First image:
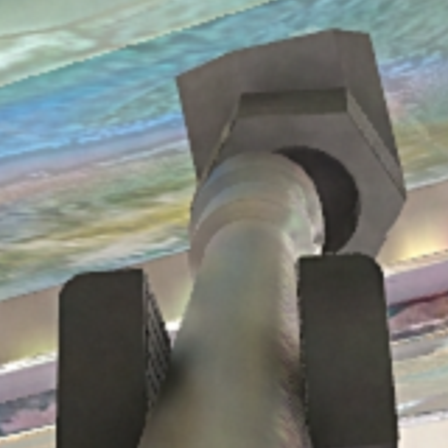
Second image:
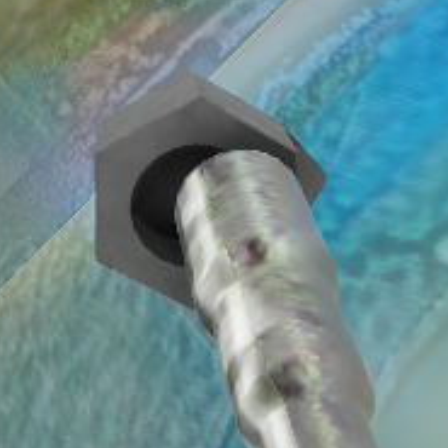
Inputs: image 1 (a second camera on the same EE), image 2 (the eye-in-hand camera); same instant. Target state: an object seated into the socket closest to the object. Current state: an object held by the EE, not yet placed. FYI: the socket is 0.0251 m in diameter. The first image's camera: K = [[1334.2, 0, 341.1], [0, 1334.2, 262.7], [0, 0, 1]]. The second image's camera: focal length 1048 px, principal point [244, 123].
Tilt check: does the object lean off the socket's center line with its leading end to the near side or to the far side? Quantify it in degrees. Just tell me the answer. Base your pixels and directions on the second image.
10° to the near side

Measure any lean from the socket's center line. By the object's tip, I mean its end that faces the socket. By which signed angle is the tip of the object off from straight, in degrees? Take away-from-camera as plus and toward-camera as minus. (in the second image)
-10°
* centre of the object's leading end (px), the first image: [259, 211]
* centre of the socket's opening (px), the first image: [298, 206]
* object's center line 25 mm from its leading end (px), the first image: [256, 231]
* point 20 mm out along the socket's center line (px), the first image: [295, 240]
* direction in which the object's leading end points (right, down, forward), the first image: [-0.04, -0.19, 0.98]
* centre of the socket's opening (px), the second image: [196, 207]
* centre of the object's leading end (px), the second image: [237, 205]
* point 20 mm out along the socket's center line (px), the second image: [207, 249]
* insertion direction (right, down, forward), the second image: [-0.14, -0.29, 0.95]
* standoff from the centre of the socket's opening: 0.0055 m
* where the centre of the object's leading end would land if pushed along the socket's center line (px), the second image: [234, 194]
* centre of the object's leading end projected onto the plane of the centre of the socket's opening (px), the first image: [260, 202]
